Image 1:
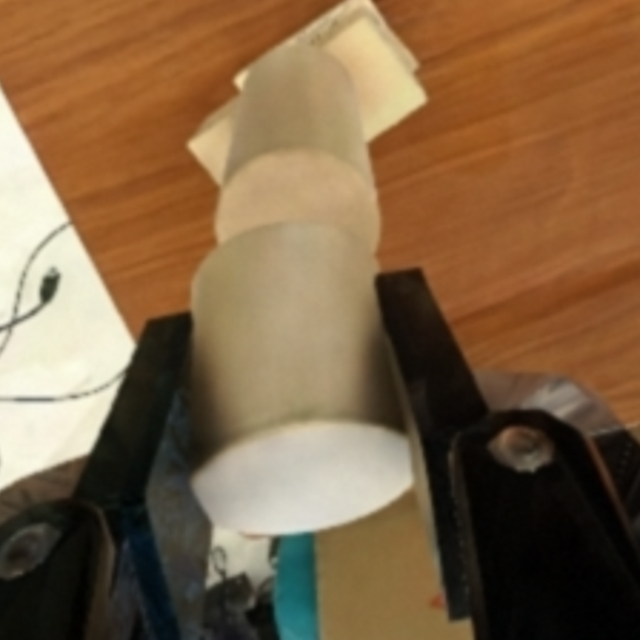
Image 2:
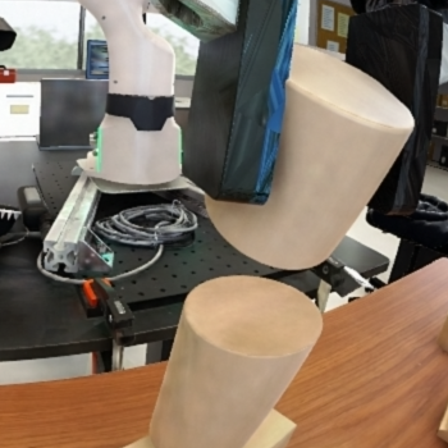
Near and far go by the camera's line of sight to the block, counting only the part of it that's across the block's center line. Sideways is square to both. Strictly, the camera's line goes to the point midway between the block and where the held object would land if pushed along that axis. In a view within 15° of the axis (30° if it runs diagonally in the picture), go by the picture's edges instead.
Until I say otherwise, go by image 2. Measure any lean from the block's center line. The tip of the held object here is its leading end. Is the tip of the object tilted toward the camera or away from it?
away
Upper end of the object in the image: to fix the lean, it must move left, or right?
left
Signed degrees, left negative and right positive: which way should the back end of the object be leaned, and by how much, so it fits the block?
-16°
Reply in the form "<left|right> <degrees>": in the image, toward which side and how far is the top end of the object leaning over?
right 16
